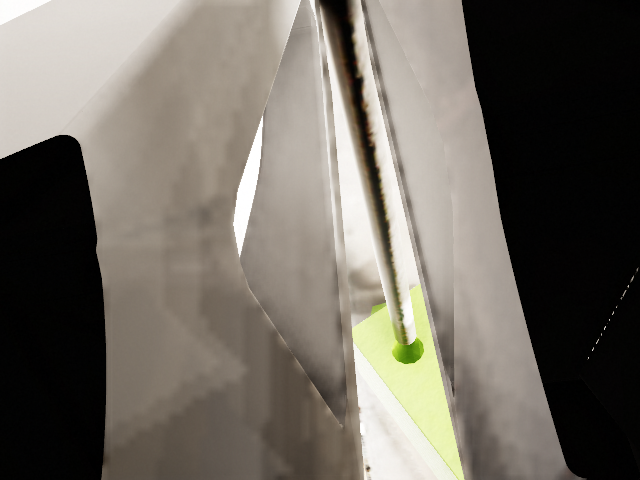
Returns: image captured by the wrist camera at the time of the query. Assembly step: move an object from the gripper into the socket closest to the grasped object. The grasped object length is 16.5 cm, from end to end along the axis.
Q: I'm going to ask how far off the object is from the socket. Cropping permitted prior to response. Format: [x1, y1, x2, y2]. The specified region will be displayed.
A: [330, 250, 460, 380]
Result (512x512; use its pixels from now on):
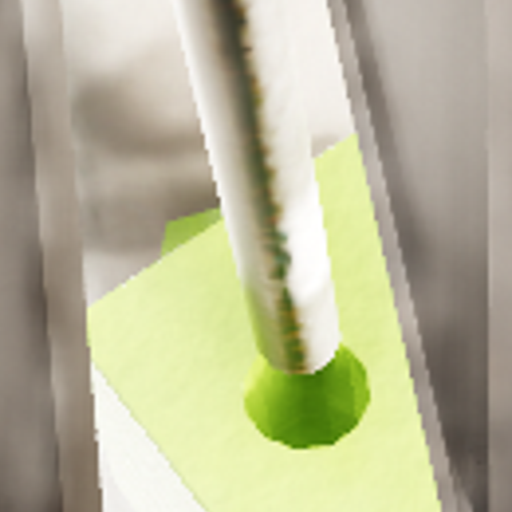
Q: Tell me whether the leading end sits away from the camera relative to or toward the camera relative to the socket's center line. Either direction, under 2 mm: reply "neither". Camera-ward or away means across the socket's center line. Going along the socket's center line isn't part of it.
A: Away
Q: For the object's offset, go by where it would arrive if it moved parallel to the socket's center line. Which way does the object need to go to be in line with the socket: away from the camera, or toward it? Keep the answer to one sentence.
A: It needs to go toward the camera.
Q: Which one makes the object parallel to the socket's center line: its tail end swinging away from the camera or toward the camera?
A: Away
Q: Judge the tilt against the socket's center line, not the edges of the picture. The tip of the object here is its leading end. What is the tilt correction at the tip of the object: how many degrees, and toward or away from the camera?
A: 6° toward the camera
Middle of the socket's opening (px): (306, 391)
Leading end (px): (297, 334)
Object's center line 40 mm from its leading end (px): (252, 107)
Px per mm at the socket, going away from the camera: 11.2
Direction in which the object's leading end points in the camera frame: [0.20, 0.52, 0.83]
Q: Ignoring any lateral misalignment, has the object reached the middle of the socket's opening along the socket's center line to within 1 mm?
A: No
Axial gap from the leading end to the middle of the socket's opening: 3.4 mm
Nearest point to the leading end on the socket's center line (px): (302, 372)
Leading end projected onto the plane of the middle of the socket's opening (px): (300, 354)
